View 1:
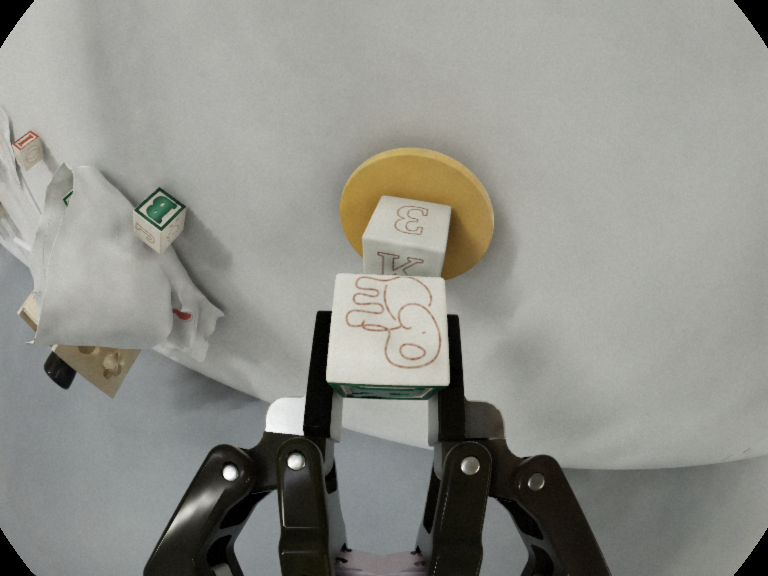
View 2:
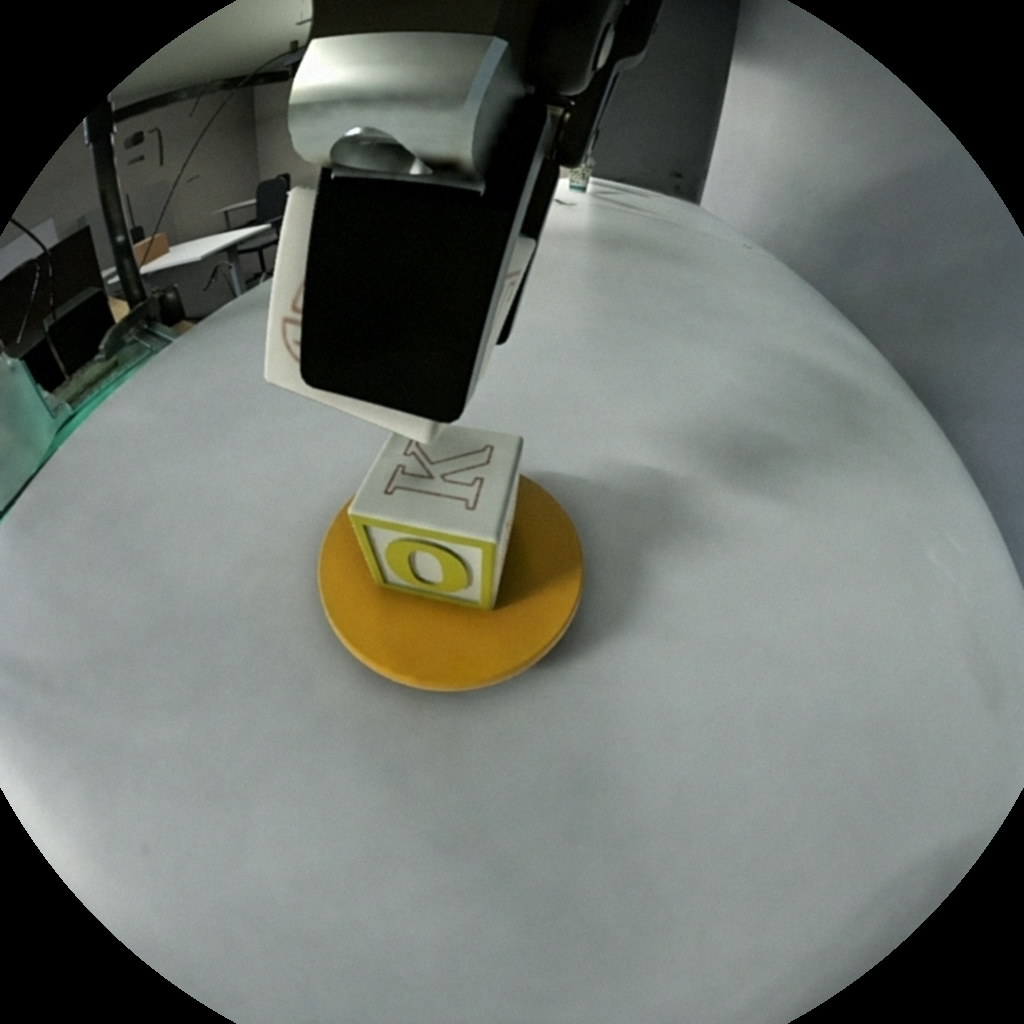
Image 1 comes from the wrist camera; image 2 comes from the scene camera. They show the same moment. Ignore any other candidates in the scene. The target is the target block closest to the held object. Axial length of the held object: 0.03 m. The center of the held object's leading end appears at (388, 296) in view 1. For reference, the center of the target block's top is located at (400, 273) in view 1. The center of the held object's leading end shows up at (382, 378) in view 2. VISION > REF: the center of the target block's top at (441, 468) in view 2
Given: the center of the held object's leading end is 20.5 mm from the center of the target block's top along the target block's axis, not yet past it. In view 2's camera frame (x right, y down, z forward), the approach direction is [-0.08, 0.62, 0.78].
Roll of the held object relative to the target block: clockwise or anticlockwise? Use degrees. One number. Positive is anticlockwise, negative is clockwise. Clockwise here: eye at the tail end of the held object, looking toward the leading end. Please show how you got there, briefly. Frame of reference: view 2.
Across its leading end, its midline runs from (313, 353) to (461, 409)
Matched to the target block, that would run from (311, 355) to (462, 407)
So it's rolled about 3° clockwise
Answer: -3
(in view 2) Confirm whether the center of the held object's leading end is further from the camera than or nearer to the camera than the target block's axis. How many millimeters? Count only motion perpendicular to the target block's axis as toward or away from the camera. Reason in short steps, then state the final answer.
View 2: leading end at (382, 378), target block at (441, 468)
View 1: leading end at (388, 296), target block at (400, 273)
Let g be the gap along the axis, d the offset away from view 2's camera, and s the offset to the right in view 2
s ≈ -9.1 mm
In view 2 it looks 16.7 mm out along the axis: 0.71 g + 0.71 d + 0.06 s = 16.7
In view 1 it looks 8.1 mm out along the axis: 0.72 g - 0.37 d + 0.58 s = 8.1
Solving: g = 20.5 mm, d = 3.8 mm
Answer: Further, 3.8 mm
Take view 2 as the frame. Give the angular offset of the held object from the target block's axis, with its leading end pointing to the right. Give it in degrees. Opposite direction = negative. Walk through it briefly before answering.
Leading end at (382, 378)
10 mm back along its center line: (395, 326)
If it were straight, that would be at (376, 327)
The difference has a component of 19.0 px to the right
At about 6.12 px/mm, that's 19.0 / 6.12 = 3.1 mm
Its tail end leans asin(3.1 / 10) = 18° that way, so its leading end points to the left
Answer: -18
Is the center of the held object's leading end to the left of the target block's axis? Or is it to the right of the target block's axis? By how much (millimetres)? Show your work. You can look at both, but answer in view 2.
Leading end at (382, 378), target block at (441, 468)
Gap along the axis ≈ 20.5 mm
Pushed straight on, it lands at (396, 461)
Its miss has a component of 43.8 px to the left
Scale that way ≈ 4.82 px/mm
Offset = 43.8 / 4.82 = 9.1 mm
Answer: Left, 9.1 mm
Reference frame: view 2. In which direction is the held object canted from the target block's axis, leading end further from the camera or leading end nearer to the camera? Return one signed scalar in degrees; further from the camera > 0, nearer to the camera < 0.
-5
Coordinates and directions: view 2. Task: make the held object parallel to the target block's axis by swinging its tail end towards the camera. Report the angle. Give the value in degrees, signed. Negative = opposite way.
5
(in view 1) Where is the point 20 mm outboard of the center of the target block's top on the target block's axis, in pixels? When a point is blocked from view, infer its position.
(388, 314)
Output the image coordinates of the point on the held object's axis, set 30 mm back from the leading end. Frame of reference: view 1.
(385, 392)
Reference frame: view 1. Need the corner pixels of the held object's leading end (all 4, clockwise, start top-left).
(335, 270), (445, 275), (427, 316), (344, 313)
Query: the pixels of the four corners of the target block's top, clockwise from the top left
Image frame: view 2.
(399, 414), (525, 433), (499, 543), (343, 511)
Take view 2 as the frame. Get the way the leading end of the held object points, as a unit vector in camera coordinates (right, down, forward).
[-0.35, 0.70, 0.62]
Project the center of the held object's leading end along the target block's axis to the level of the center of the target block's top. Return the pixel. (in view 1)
(401, 254)
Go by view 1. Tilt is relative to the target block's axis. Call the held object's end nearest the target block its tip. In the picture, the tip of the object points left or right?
left
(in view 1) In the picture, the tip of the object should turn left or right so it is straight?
right
